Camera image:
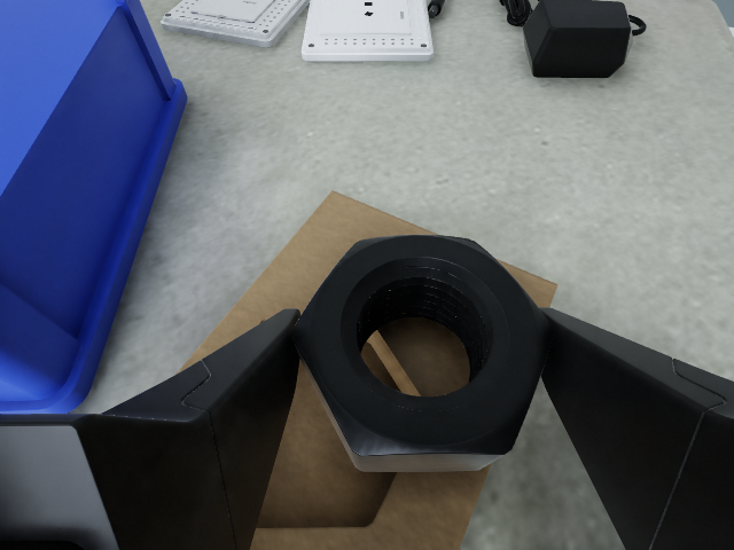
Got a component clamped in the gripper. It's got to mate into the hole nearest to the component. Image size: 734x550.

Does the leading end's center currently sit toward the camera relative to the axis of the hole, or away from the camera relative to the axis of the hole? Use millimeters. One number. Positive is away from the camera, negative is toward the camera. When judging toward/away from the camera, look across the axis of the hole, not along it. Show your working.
Leading end at (412, 369), hole at (310, 408)
Gap along the axis ≈ 1.7 mm
Pushed straight in, it lands at (412, 371)
Its miss has a component of 31.9 px away from the camera
Scale that way ≈ 3.47 px/mm
Offset = 31.9 / 3.47 = 9.2 mm
Answer: 9.2
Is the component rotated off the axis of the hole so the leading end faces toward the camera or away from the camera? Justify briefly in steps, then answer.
If it were straight, the component would be seen about 22° from end-on
It's seen about 20° from end-on
Its back end leans 22 - 20 = 2° toward the camera, so its leading end points away from the camera
Answer: away
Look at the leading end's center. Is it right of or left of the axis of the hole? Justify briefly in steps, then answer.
Leading end at (412, 369), hole at (310, 408)
Gap along the axis ≈ 1.7 mm
Pushed straight in, it lands at (412, 371)
Its miss has a component of 103.1 px right
Scale that way ≈ 3.53 px/mm
Offset = 103.1 / 3.53 = 29.2 mm
Answer: right
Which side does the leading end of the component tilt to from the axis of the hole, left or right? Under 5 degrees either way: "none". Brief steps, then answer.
Leading end at (412, 369)
20 mm back along its center line: (419, 342)
If it were straight, that would be at (419, 340)
The difference has a component of 0.2 px left
At about 4.04 px/mm, that's 0.2 / 4.04 = 0.0 mm
Its back end leans asin(0.0 / 20) = 0° that way
Answer: none
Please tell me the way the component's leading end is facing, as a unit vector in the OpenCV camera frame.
[0.00, 0.53, 0.85]
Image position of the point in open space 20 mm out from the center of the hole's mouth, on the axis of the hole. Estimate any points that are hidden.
(300, 383)
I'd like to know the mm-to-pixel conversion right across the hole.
3.6
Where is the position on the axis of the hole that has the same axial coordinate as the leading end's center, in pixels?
(309, 406)
